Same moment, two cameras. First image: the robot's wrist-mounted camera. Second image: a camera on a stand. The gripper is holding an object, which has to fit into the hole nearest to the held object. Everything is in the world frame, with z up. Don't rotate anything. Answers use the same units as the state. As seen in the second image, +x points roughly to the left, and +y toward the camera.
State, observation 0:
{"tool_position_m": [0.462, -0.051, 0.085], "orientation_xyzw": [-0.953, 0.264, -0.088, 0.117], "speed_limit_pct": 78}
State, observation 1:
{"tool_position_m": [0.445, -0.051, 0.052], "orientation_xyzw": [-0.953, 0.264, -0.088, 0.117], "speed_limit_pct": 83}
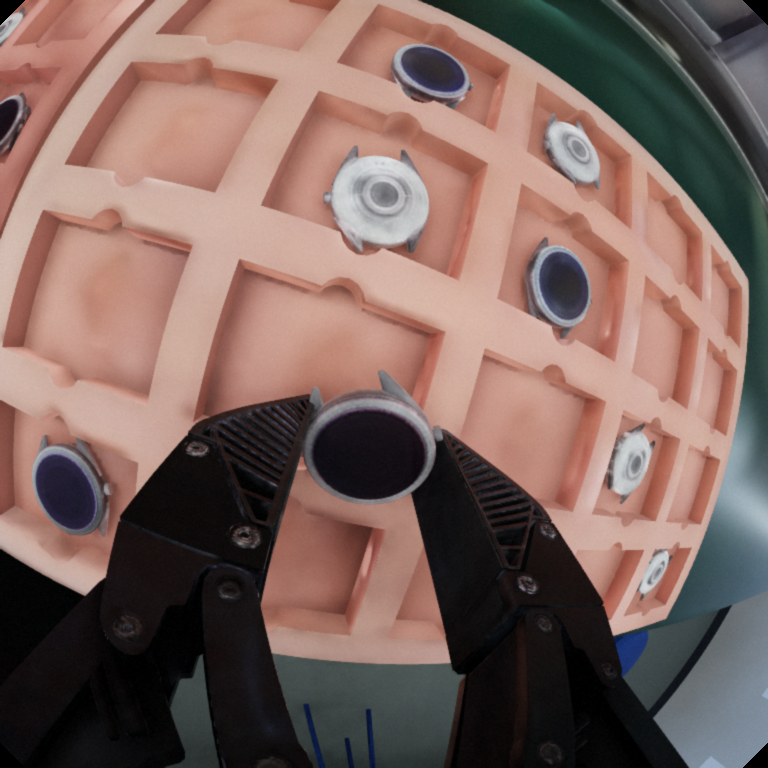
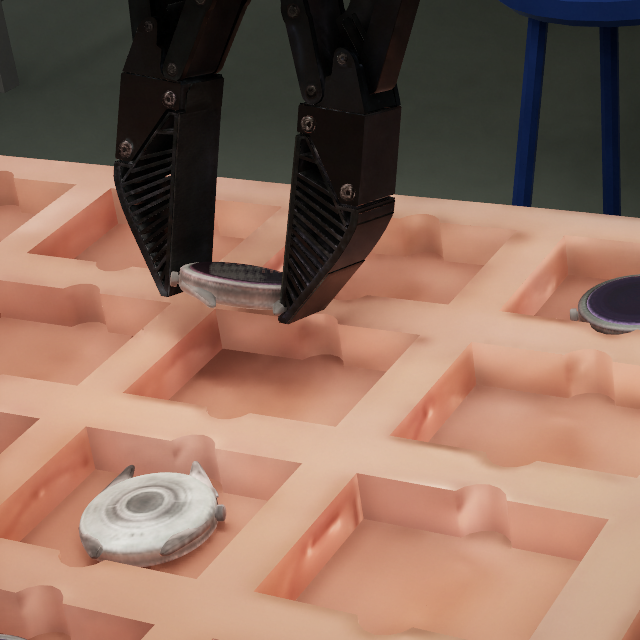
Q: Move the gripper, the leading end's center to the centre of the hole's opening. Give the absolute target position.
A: [0.436, -0.027, 0.039]

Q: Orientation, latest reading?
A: [-0.953, 0.264, -0.088, 0.117]

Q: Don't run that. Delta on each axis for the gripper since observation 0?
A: [-0.017, 0.000, -0.033]
